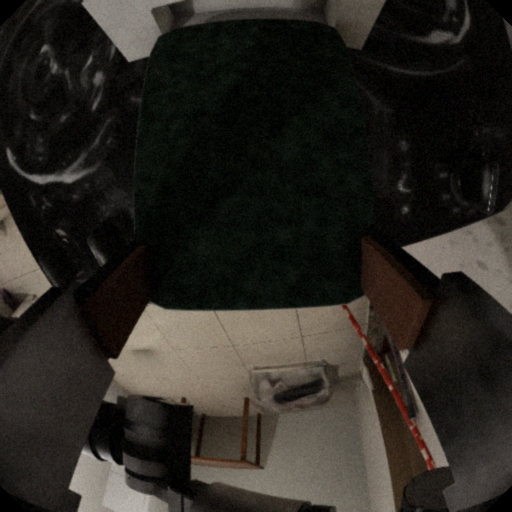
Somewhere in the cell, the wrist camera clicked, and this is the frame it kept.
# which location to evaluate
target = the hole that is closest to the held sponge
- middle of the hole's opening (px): (245, 12)
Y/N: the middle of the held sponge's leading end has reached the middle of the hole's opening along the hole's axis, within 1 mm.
no
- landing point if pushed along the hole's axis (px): (247, 24)
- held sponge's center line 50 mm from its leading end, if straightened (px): (246, 126)
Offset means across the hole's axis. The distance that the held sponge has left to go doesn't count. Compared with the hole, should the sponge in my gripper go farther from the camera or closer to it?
It should go closer to the camera.
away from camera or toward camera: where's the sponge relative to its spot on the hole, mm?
away from camera, 7.5 mm
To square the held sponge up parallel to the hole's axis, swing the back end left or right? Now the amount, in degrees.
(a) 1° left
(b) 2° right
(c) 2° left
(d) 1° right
c
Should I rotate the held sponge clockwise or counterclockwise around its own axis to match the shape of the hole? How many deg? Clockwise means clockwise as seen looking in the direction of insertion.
counterclockwise, 2°
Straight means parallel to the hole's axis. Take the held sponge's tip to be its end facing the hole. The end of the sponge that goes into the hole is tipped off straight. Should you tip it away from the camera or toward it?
away
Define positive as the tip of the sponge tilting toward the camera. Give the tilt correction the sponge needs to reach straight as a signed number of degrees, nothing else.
-2
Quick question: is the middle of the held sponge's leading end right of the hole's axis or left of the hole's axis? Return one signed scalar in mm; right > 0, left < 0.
1.0
